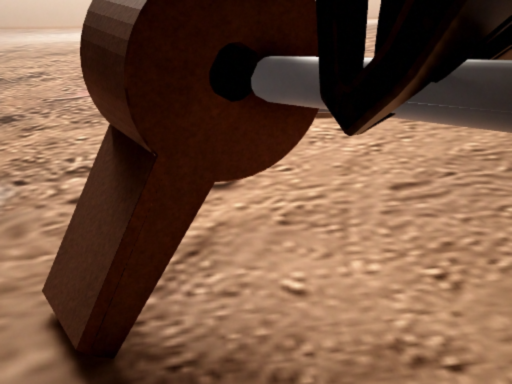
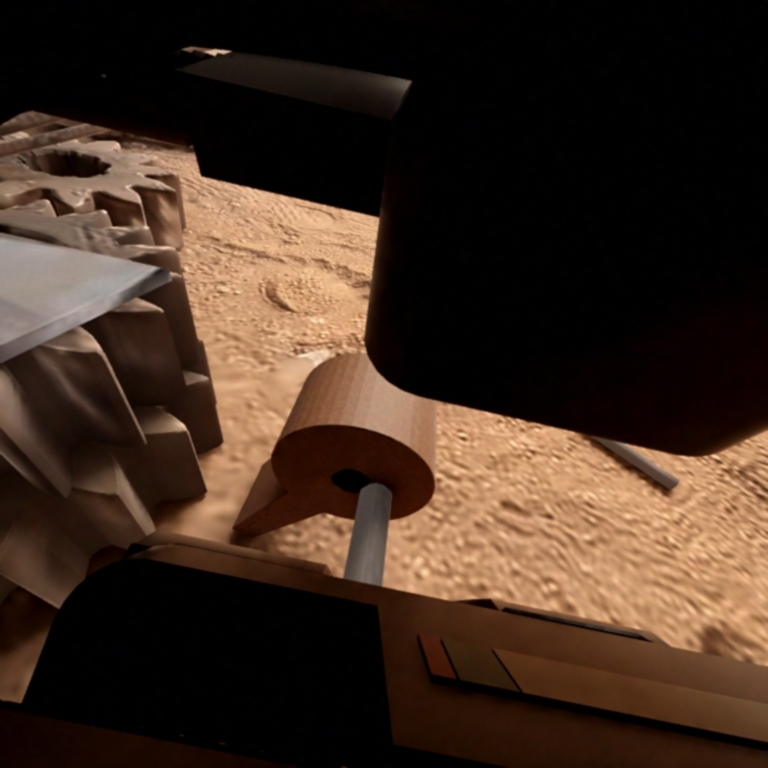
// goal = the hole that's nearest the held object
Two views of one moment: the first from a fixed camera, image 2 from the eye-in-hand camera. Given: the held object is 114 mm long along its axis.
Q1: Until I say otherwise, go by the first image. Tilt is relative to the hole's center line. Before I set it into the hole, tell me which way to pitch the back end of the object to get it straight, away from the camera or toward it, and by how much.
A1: Away from the camera by 3.5°

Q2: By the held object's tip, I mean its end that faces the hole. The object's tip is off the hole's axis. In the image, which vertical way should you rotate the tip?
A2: Up

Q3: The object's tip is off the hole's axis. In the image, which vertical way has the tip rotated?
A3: Down

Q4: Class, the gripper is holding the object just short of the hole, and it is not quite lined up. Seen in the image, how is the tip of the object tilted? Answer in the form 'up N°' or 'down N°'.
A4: down 7.1°

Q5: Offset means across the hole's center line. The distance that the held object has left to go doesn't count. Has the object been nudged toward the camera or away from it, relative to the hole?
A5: Away from it
